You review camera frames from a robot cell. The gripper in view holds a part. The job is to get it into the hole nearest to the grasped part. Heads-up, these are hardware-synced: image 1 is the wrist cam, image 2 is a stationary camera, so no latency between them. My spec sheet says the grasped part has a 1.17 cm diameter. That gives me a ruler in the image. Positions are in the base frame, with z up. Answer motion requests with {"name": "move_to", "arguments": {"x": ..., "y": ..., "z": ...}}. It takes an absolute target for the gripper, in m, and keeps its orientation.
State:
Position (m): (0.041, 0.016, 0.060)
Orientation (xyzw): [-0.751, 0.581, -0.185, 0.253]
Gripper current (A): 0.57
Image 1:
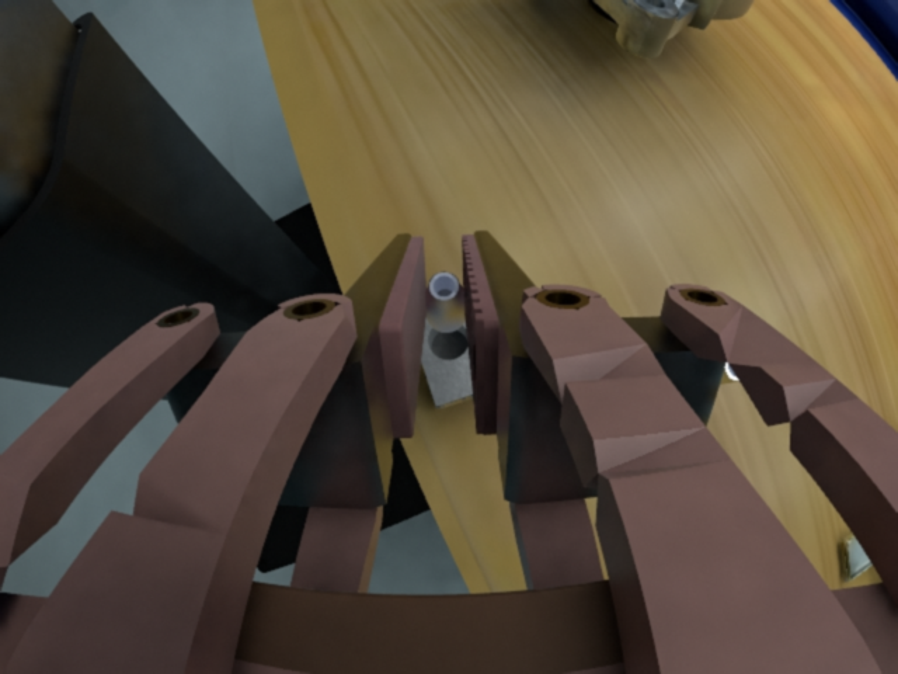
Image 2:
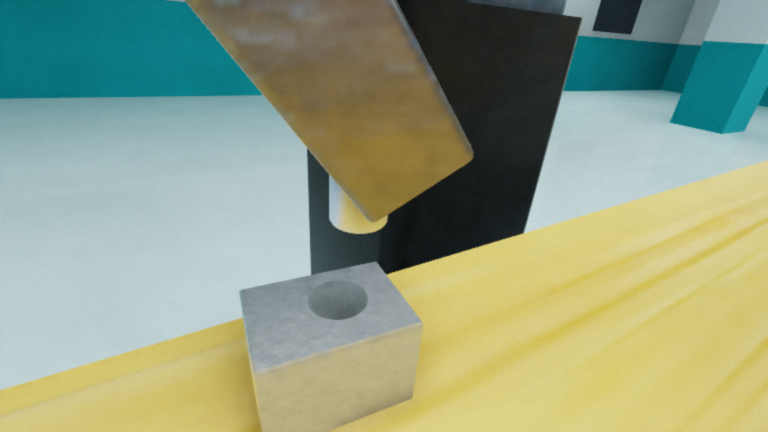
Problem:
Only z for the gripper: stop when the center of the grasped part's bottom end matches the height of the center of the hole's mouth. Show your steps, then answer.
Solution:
Now at (0.041, 0.016, 0.060)
Move by (0.000, 0.000, -0.020)
x: 0.041 + 0.000 = 0.041
y: 0.016 + 0.000 = 0.016
z: 0.060 - 0.020 = 0.040
=> {"name": "move_to", "arguments": {"x": 0.041, "y": 0.016, "z": 0.040}}

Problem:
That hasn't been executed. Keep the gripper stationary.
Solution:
{"name": "move_to", "arguments": {"x": 0.041, "y": 0.016, "z": 0.060}}
